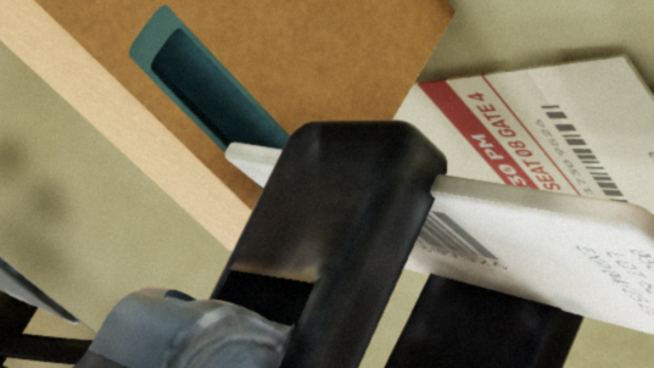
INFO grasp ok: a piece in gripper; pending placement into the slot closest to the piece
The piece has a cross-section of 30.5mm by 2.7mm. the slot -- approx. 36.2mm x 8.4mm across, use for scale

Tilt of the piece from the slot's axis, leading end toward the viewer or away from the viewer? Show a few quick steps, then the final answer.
Leading end at [288, 199]
50 mm back along its center line: [566, 262]
If it were straight, that would be at [578, 235]
The difference has a component of 8.7 px toward the viewer
At about 5.36 px/mm, that's 8.7 / 5.36 = 1.6 mm
Its tail end leans asin(1.6 / 50) = 2° that way, so its leading end points away from the viewer
=> Away
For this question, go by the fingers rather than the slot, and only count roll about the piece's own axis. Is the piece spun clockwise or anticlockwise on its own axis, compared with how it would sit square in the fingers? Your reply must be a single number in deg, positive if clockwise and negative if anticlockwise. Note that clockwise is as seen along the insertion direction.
-1
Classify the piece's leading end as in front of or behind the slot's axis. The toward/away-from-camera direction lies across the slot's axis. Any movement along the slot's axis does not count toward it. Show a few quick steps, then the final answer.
Leading end at [288, 199], slot at [237, 122]
Gap along the axis ≈ 5.7 mm
Pushed straight in, it lands at [265, 196]
Its miss has a component of 33.3 px away from the viewer
Scale that way ≈ 4.95 px/mm
Offset = 33.3 / 4.95 = 6.7 mm
=> Behind
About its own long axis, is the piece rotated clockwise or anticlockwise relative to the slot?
Anticlockwise
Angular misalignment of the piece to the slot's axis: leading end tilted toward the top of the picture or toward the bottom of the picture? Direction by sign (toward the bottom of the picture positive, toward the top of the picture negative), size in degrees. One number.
-3
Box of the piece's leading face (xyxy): [218, 140, 350, 253]
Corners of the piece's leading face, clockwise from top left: [227, 140], [350, 239], [343, 253], [218, 155]
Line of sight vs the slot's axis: 37°
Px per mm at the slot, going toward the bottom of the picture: 6.3
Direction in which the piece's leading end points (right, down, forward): [-0.52, -0.09, 0.85]
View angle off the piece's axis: 39°
